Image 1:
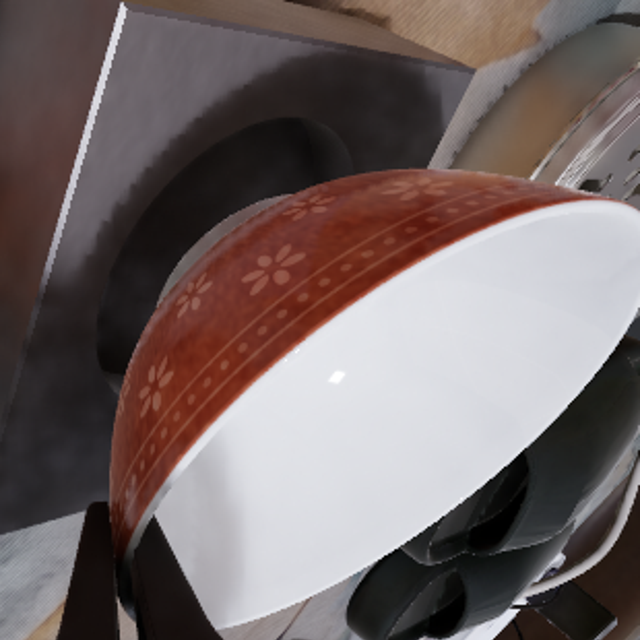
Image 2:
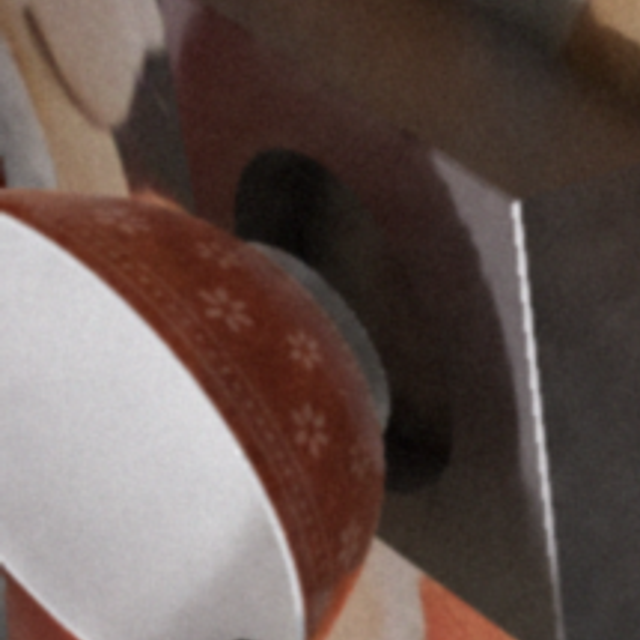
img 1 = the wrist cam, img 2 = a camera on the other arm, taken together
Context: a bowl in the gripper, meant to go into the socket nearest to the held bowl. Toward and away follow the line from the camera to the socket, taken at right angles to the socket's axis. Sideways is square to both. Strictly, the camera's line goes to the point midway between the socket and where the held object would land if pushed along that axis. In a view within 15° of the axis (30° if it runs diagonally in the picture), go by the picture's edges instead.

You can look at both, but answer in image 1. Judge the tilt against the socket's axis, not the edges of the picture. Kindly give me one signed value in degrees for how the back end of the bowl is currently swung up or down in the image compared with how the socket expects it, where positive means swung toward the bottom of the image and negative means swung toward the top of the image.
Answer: +10°

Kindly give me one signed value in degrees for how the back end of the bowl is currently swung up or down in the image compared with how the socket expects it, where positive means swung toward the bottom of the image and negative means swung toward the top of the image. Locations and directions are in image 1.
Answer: +10°

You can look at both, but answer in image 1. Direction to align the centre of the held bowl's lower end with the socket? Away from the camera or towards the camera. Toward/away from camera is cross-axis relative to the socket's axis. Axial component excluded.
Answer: away

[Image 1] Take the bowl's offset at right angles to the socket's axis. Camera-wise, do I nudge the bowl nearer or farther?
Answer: farther
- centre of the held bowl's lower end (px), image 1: [247, 281]
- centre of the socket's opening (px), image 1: [234, 275]
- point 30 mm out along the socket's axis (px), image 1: [332, 351]
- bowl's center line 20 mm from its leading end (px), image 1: [301, 345]
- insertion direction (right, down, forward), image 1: [-0.57, -0.55, 0.61]
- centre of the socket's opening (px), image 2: [341, 325]
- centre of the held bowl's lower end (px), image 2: [305, 344]
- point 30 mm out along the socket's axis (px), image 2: [190, 376]
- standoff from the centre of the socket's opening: 6.4 mm
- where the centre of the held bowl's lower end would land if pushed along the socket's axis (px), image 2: [335, 334]
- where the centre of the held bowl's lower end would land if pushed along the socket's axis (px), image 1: [228, 266]
